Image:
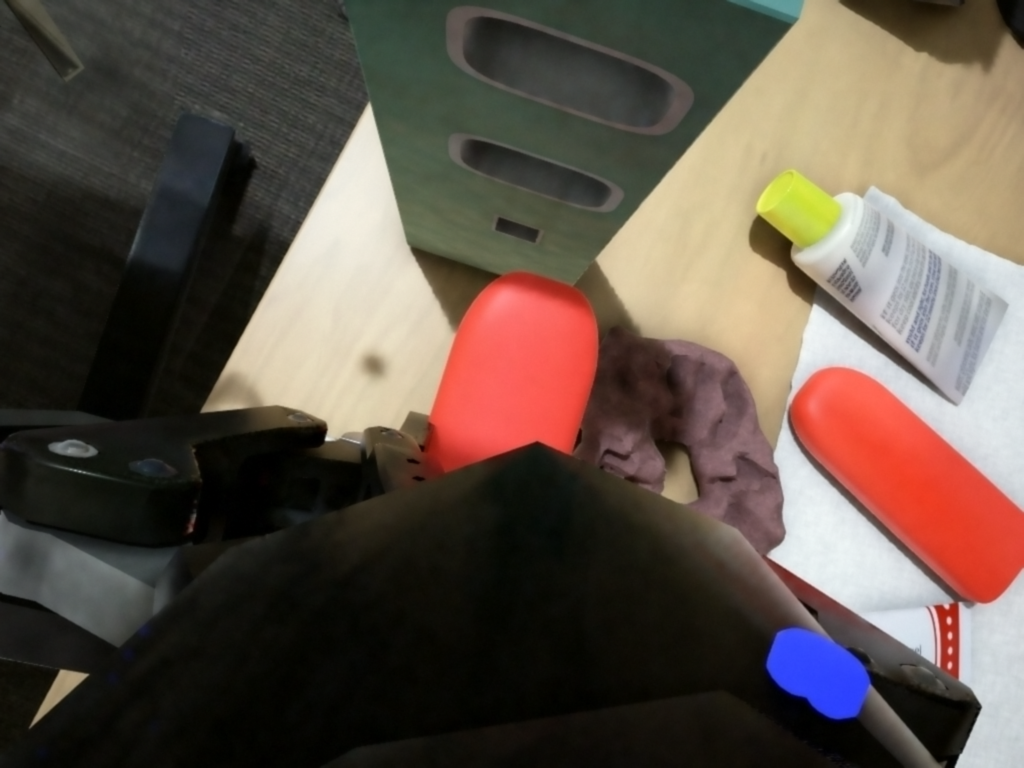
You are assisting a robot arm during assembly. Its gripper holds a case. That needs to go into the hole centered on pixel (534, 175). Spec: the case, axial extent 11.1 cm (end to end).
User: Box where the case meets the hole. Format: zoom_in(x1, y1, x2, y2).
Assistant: zoom_in(380, 40, 830, 490)
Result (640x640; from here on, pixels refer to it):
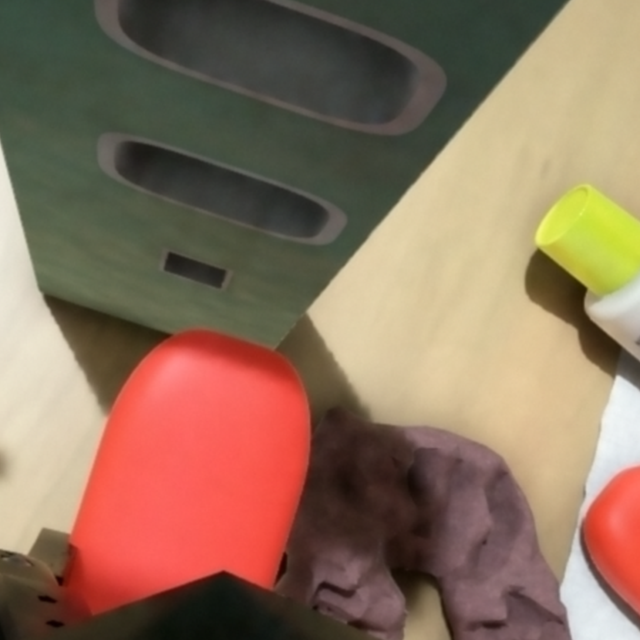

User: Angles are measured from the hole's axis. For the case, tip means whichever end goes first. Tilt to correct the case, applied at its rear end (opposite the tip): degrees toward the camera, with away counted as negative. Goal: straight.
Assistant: 13.3°

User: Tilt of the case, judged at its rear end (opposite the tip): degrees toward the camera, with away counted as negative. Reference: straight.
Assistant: -13.3°

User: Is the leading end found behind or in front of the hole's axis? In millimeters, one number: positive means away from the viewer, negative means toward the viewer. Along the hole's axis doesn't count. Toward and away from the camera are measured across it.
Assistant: 13.6

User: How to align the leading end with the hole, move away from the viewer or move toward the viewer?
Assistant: Toward

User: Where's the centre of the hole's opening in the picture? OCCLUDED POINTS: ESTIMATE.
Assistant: (220, 192)

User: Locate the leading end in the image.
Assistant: (239, 339)

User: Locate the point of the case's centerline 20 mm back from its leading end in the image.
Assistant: (208, 441)

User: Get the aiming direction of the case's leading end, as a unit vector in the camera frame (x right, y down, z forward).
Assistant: [0.29, -0.95, -0.14]

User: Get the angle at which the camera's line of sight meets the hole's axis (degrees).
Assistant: 67.1

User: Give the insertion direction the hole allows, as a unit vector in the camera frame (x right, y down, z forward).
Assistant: [0.29, -0.95, 0.09]

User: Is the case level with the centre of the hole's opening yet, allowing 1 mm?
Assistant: No

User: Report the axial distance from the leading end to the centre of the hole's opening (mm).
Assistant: 20.2

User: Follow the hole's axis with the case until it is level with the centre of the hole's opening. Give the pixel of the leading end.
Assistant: (270, 238)

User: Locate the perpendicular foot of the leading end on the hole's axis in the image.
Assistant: (186, 301)

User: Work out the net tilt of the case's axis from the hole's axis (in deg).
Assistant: 13.3
